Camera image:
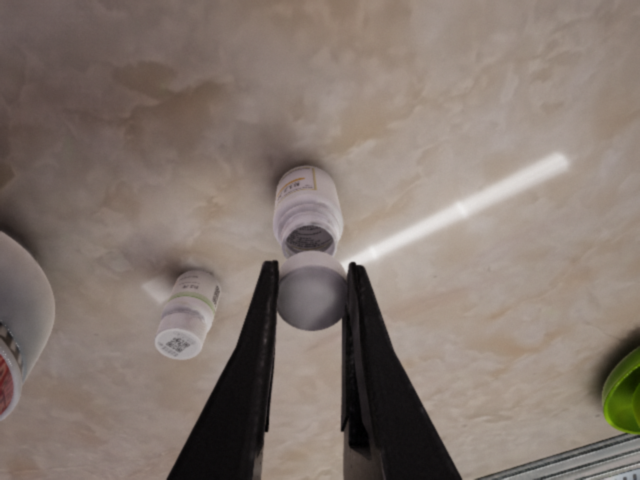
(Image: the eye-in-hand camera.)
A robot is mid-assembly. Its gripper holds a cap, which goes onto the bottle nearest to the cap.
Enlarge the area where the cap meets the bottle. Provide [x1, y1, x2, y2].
[250, 210, 400, 360]
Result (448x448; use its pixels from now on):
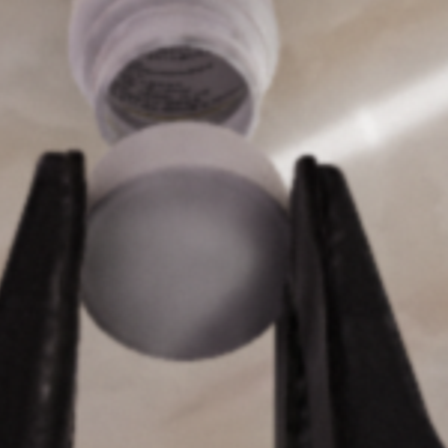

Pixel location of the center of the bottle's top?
(178, 111)

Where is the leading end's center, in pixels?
(184, 218)

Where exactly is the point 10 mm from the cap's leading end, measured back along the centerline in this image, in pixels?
(186, 256)

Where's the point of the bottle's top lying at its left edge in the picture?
(94, 116)

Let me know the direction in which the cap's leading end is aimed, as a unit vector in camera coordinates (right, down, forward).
[-0.05, -0.37, 0.93]

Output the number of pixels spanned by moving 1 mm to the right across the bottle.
6.8

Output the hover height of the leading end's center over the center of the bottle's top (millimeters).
18 mm

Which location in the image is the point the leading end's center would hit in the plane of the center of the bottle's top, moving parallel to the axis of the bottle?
(179, 141)

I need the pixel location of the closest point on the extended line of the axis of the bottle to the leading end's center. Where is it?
(183, 186)

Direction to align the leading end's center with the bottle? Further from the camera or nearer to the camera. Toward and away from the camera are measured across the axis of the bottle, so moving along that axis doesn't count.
Nearer

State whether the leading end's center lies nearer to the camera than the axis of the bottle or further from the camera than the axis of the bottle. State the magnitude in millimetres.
Further, 5 mm

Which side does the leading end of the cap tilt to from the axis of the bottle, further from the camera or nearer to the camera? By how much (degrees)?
Further, 10.3 deg

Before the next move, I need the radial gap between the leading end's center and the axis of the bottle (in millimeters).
5 mm
